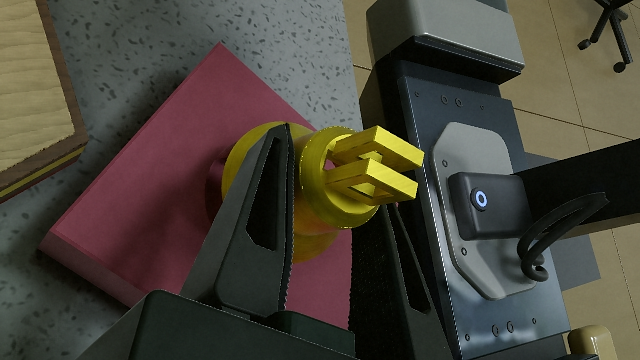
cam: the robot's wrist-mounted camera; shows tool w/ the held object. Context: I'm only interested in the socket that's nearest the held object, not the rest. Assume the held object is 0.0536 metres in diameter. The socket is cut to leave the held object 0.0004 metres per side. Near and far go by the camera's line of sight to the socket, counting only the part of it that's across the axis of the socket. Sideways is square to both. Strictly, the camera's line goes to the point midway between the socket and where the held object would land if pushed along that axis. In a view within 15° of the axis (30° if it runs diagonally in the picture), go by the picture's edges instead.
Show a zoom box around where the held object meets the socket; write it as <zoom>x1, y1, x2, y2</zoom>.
<zoom>180, 10, 510, 340</zoom>
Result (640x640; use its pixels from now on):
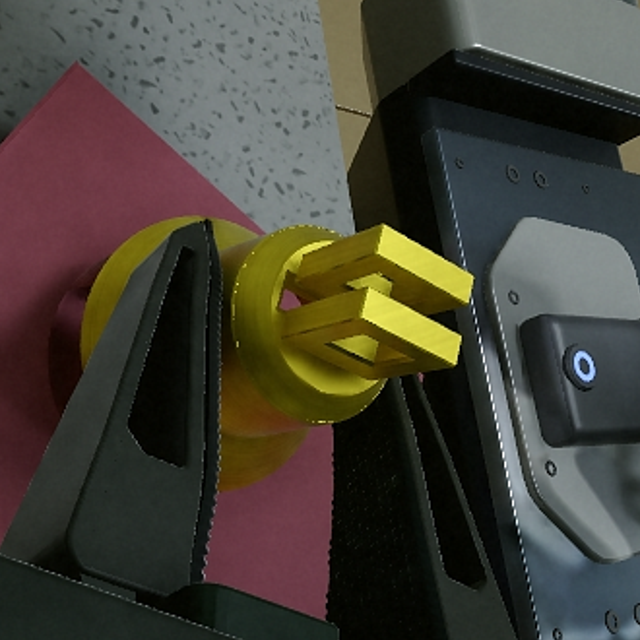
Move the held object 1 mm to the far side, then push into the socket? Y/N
No. Swing the held object's rear end 6° toward the top of the picture and 6° to the far side, pivoting on its leading end. Then make that move, and slide it straight in.
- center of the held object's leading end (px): (212, 351)
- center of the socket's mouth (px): (172, 370)
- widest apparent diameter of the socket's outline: 261 px
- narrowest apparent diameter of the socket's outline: 221 px
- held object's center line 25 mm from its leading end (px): (282, 332)
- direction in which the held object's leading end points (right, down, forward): [-0.53, 0.15, 0.83]
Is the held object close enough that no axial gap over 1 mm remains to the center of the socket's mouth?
no
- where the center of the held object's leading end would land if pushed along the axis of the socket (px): (169, 373)
